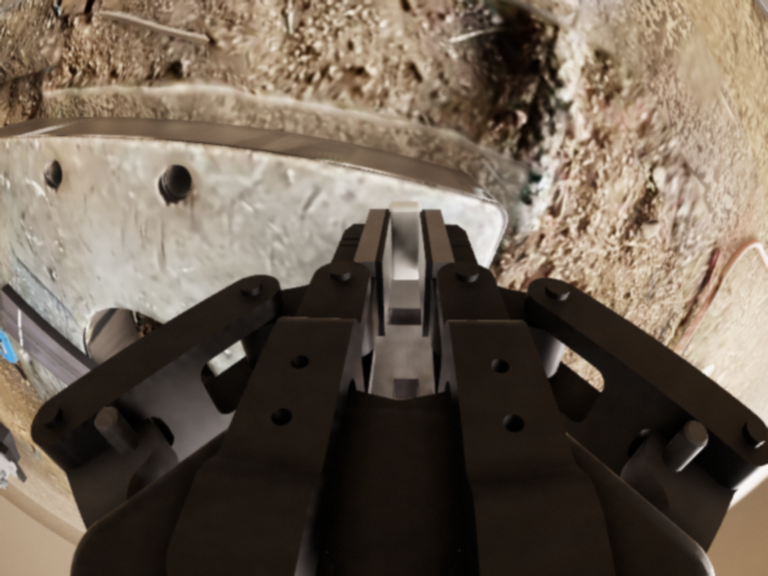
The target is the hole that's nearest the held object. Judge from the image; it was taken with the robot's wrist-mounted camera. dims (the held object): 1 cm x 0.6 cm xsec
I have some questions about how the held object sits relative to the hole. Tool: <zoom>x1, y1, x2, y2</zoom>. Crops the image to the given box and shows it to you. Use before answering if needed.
<zoom>290, 170, 480, 360</zoom>
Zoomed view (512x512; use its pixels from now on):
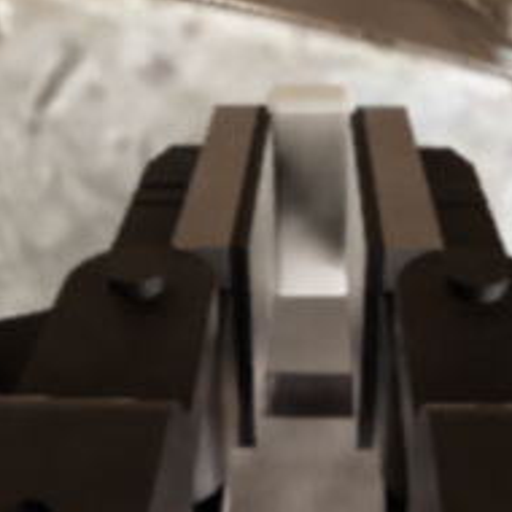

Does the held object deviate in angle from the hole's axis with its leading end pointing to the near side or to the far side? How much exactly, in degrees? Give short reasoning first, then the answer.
If it were straight, the held object would be seen about 60° from end-on
It's seen about 52° from end-on
Its back end leans 60 - 52 = 8° to the near side, so its leading end points to the far side
=> far side, 8 degrees

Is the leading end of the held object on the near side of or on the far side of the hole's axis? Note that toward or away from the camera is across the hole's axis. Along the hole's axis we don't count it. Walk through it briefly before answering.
Leading end at (311, 286), hole at (314, 394)
Gap along the axis ≈ 11.0 mm
Pushed straight in, it lands at (310, 356)
Its miss has a component of 38.8 px to the far side
Scale that way ≈ 4.36 px/mm
Offset = 38.8 / 4.36 = 8.9 mm
=> far side

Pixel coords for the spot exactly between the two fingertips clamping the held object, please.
(311, 205)

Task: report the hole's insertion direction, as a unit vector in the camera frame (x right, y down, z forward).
[0.03, 0.85, 0.53]

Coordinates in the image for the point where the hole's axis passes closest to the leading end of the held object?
(314, 322)
